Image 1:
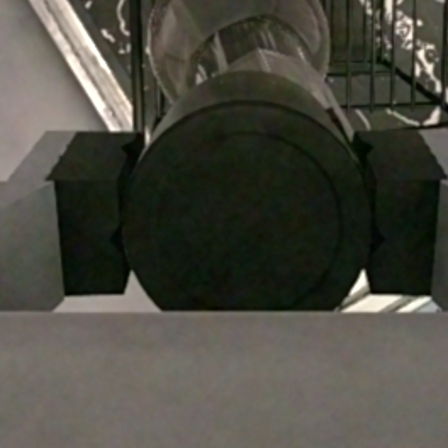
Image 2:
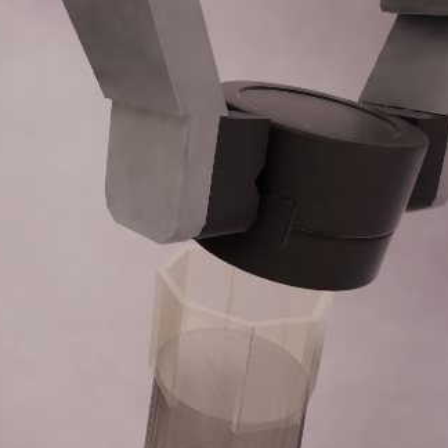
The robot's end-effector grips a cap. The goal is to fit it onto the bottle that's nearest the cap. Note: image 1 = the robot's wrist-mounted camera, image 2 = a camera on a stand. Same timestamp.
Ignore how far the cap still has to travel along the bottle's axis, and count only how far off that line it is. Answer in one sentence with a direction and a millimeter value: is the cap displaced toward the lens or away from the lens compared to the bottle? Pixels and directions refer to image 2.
It is displaced 4.6 mm away from the lens.

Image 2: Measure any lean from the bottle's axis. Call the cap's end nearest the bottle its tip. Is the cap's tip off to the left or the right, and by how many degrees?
The left, 7.2°

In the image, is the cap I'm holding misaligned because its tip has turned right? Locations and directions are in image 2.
No

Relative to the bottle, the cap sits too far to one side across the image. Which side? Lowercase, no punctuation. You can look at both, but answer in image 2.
right

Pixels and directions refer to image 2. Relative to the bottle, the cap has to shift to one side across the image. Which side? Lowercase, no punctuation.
left

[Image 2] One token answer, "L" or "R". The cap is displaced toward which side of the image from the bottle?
R
